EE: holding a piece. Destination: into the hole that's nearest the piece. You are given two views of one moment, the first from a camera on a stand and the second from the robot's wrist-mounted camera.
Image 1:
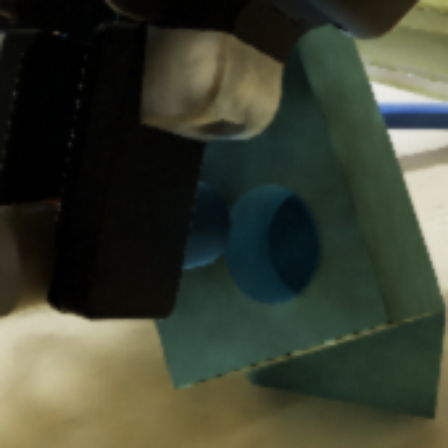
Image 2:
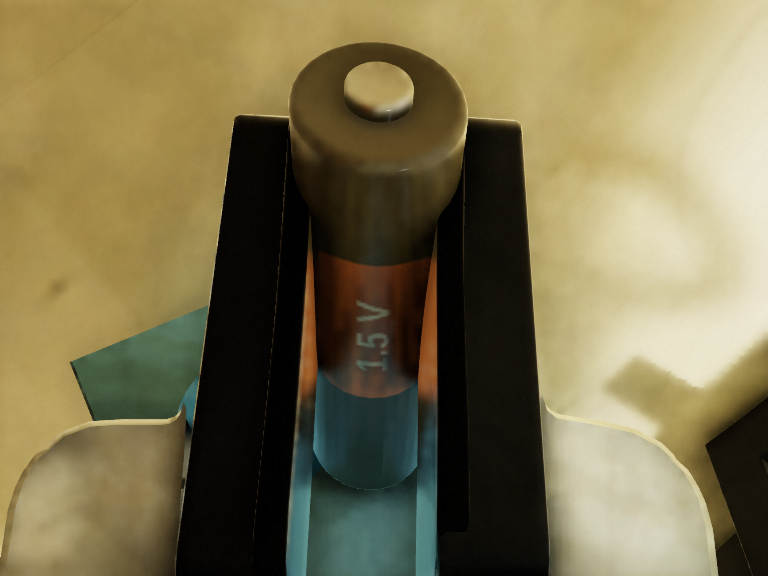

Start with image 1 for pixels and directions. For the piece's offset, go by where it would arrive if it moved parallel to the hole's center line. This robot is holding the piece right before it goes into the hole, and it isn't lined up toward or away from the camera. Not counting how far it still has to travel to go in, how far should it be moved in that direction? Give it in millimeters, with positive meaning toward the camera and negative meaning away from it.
+12.8 mm

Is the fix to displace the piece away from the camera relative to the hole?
No

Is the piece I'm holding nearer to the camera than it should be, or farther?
It's farther than it should be.

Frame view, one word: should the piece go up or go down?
down

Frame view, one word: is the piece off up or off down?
up

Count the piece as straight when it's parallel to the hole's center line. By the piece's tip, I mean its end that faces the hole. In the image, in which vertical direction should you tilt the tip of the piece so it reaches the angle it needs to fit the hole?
Down

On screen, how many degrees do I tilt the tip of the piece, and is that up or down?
4°, down

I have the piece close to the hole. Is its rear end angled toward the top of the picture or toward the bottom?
Bottom
